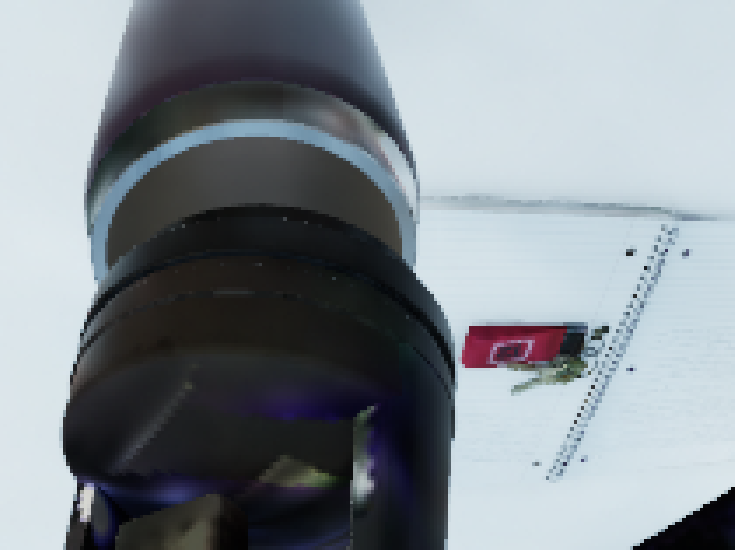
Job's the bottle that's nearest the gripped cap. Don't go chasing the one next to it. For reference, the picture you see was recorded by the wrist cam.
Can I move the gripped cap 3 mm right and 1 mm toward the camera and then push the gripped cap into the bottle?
No. That move goes the wrong way. Tilt the gripped cap's tail end 8° right, pivoting on its leading end. Shift the gripped cap 3 mm left and 1 mm toward the camera. Then guide it straight in.
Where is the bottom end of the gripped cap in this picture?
[272, 332]
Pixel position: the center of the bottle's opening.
[254, 262]
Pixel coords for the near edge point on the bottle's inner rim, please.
[247, 133]
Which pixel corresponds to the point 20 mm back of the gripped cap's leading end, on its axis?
[262, 405]
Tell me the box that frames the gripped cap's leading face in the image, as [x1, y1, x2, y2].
[115, 204, 434, 428]
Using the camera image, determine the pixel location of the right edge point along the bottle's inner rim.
[402, 255]
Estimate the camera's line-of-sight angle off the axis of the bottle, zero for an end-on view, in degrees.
40°
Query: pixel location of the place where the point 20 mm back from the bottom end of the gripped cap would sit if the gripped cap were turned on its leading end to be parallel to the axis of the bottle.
[276, 404]
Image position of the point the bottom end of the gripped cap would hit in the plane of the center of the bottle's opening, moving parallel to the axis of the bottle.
[268, 264]
